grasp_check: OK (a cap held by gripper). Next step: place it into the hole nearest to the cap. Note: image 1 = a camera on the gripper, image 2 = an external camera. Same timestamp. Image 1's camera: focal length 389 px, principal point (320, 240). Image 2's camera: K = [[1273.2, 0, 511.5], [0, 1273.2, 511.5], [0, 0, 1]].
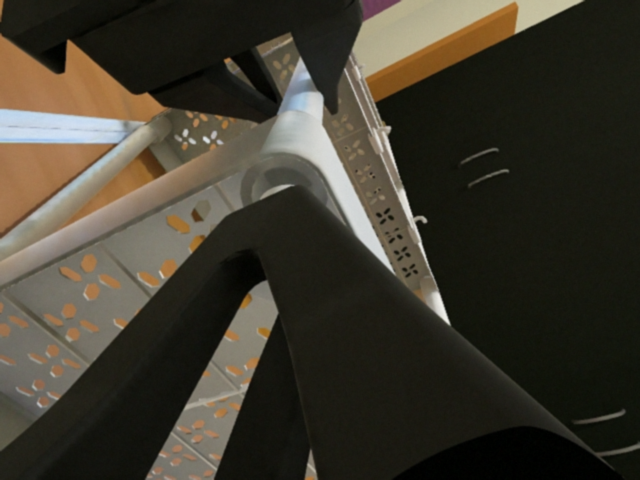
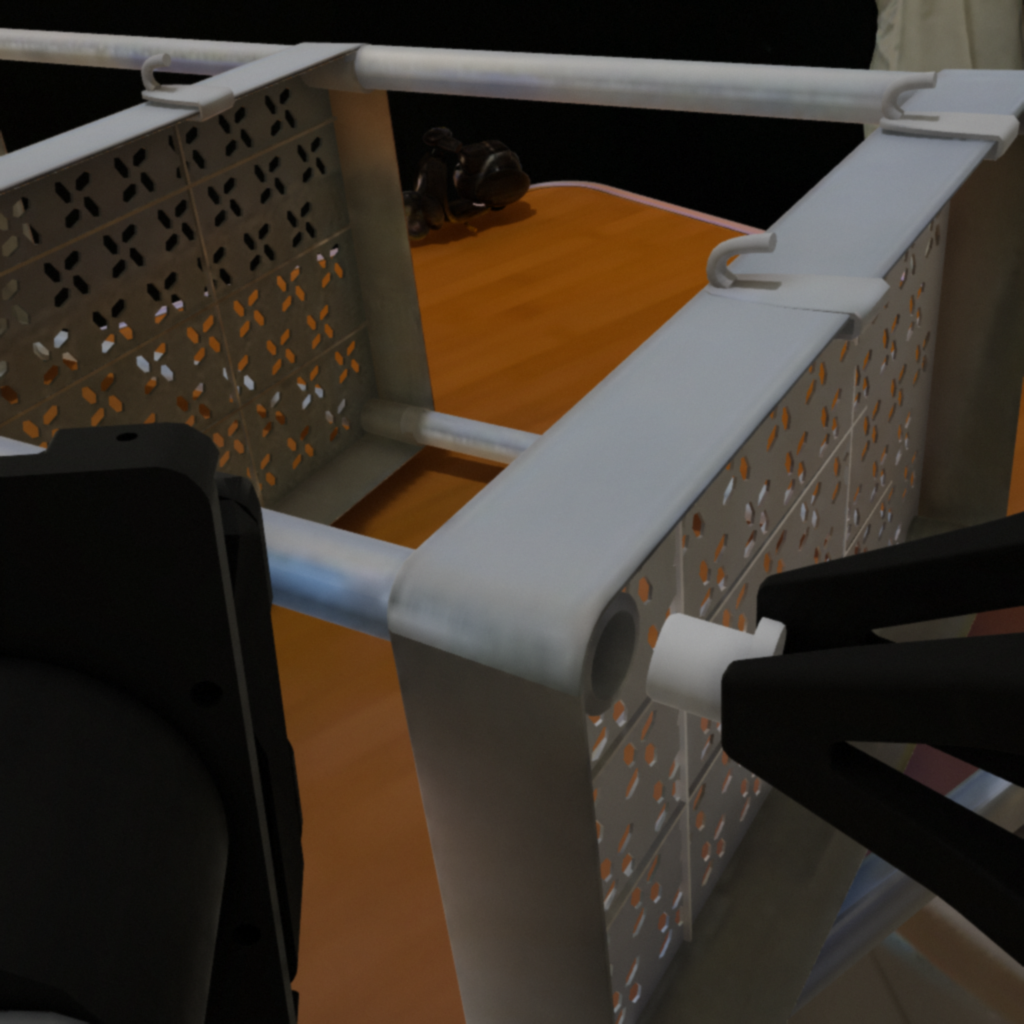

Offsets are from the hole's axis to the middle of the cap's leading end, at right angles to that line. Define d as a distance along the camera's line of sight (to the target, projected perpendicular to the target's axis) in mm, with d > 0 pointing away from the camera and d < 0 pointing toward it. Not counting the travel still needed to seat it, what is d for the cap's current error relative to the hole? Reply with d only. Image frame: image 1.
-2
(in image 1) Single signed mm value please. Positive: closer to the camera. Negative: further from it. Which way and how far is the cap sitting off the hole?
2
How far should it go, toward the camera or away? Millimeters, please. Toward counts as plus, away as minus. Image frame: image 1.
-2 mm
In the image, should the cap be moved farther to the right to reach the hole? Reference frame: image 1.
No
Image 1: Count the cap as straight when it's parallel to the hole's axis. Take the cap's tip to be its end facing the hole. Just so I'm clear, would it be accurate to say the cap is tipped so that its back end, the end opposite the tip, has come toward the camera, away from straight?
No
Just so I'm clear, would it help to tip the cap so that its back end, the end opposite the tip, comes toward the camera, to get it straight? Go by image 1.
Yes
